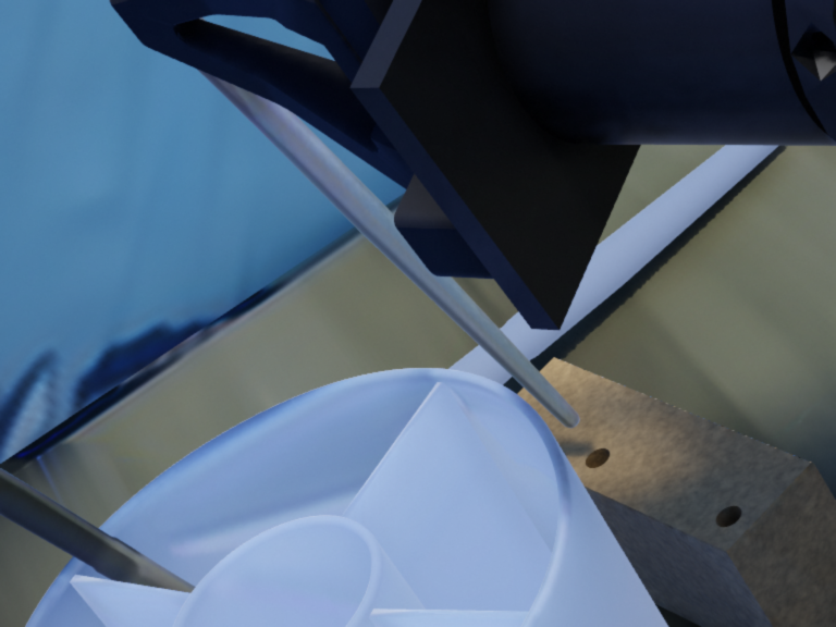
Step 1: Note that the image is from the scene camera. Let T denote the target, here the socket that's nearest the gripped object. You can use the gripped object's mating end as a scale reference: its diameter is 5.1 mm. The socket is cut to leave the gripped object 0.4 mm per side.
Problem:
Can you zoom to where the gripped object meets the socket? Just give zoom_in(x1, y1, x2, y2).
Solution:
zoom_in(490, 320, 690, 520)
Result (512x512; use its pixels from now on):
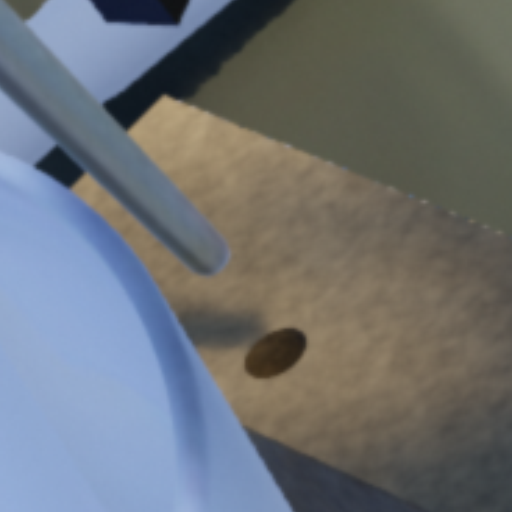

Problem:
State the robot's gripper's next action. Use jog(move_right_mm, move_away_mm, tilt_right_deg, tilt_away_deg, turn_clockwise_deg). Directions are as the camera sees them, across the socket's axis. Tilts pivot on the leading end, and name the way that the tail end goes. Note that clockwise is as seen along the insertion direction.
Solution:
jog(0.0, -2.2, 10, 2, 0)

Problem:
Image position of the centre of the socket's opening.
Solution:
(275, 353)

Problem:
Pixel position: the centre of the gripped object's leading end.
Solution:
(218, 265)

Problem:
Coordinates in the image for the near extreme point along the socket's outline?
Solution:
(286, 370)

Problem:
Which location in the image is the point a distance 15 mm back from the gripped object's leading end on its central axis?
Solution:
(115, 161)

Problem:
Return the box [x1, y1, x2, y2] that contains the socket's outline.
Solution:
[244, 328, 306, 378]

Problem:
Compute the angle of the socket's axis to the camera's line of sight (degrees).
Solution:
54

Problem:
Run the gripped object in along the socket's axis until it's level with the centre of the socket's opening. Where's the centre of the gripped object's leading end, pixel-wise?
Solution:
(266, 340)
